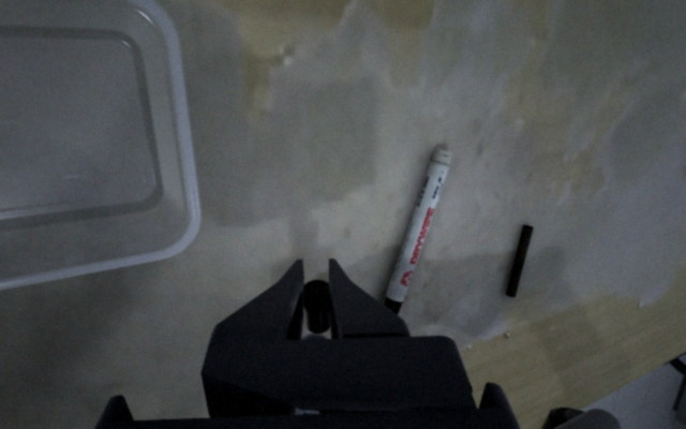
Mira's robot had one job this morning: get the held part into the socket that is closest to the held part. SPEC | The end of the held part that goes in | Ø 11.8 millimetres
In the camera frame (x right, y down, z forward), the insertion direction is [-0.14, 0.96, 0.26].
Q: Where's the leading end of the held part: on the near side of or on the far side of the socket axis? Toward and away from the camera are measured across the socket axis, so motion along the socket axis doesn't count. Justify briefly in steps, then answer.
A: Leading end at (318, 325), socket at (315, 340)
Gap along the axis ≈ 9.7 mm
Pushed straight in, it lands at (316, 342)
Its miss has a component of 2.0 px to the near side
Scale that way ≈ 1.12 px/mm
Offset = 2.0 / 1.12 = 1.8 mm
Answer: Near side

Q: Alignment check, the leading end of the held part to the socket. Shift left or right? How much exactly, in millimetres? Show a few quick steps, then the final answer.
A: Leading end at (318, 325), socket at (315, 340)
Gap along the axis ≈ 9.7 mm
Pushed straight in, it lands at (316, 342)
Its miss has a component of 0.6 px right
Scale that way ≈ 1.99 px/mm
Offset = 0.6 / 1.99 = 0.3 mm
Answer: Left, 0.3 mm

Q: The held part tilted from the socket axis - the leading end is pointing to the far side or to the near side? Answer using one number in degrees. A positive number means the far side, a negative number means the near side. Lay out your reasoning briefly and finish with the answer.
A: If it were straight, the held part would be seen about 60° from end-on
It's seen about 46° from end-on
Its rear end leans 60 - 46 = 14° to the near side, so its leading end points to the far side
Answer: 14

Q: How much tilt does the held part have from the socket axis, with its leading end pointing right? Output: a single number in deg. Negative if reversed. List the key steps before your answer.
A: Leading end at (318, 325)
20 mm back along its center line: (317, 294)
If it were straight, that would be at (324, 289)
The difference has a component of 6.2 px left
At about 2.1 px/mm, that's 6.2 / 2.1 = 3.0 mm
Its rear end leans asin(3.0 / 20) = 9° that way, so its leading end points right
Answer: 9

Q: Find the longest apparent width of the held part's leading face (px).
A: 24 px

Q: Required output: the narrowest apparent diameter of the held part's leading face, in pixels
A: 17 px

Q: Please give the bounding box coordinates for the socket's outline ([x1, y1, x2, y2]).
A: [304, 334, 327, 347]

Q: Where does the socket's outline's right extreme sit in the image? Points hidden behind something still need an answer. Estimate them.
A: (327, 342)

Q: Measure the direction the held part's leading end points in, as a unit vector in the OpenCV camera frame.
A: [0.01, 0.88, 0.48]
